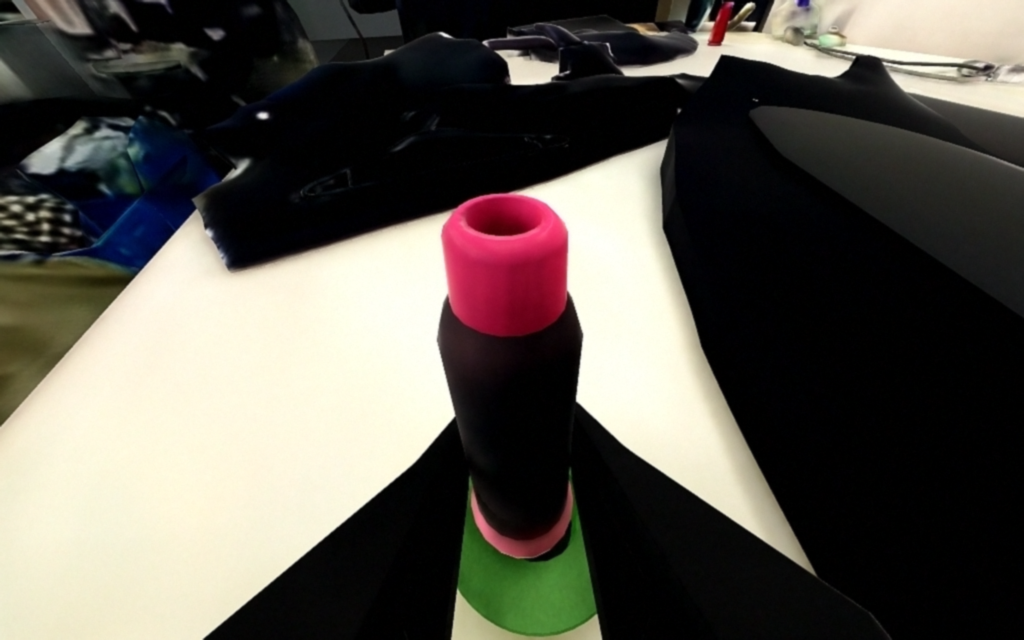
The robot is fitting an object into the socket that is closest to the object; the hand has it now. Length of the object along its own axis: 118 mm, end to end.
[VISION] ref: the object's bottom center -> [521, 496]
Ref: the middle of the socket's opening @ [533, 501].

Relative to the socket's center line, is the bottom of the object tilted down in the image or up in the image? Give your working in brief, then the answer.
Bottom at [521, 496]
50 mm back along its center line: [520, 441]
If it were straight, that would be at [521, 450]
The difference has a component of 9.3 px up in the image
At about 3.49 px/mm, that's 9.3 / 3.49 = 2.7 mm
Its tail end leans asin(2.7 / 50) = 3° that way, so its bottom points down in the image
So: Down
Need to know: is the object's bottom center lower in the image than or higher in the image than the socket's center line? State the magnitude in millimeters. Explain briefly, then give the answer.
Bottom at [521, 496], socket at [533, 501]
Gap along the axis ≈ 16.8 mm
Pushed straight in, it lands at [521, 506]
Its miss has a component of 4.9 px down in the image
Scale that way ≈ 2.56 px/mm
Offset = 4.9 / 2.56 = 1.9 mm
So: Lower, 1.9 mm
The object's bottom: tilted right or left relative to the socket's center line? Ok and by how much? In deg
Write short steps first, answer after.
Bottom at [521, 496]
50 mm back along its center line: [520, 441]
If it were straight, that would be at [521, 450]
The difference has a component of 0.5 px left
At about 3.47 px/mm, that's 0.5 / 3.47 = 0.1 mm
Its tail end leans asin(0.1 / 50) = 0° that way
So: 0°
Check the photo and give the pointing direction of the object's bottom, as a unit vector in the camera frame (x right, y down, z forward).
[0.03, 0.72, 0.70]
